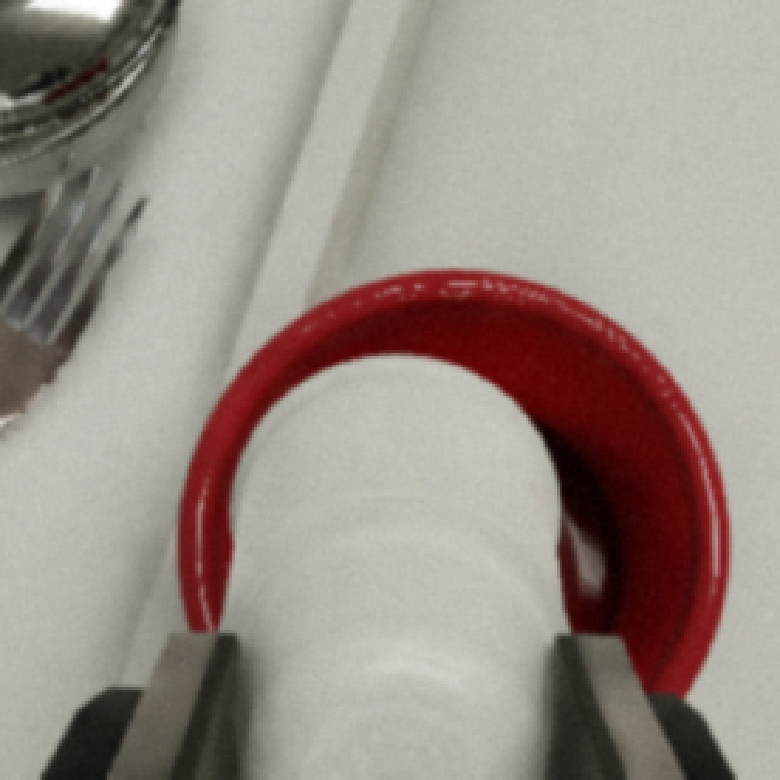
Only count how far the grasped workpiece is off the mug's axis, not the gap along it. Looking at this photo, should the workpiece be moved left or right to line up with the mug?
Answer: It should be moved right.

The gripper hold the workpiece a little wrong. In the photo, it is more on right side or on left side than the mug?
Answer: Left side

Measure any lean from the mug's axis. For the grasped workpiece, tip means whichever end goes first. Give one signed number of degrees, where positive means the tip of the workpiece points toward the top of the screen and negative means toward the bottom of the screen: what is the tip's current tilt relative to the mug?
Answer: 26.6

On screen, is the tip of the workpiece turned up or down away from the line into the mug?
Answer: up
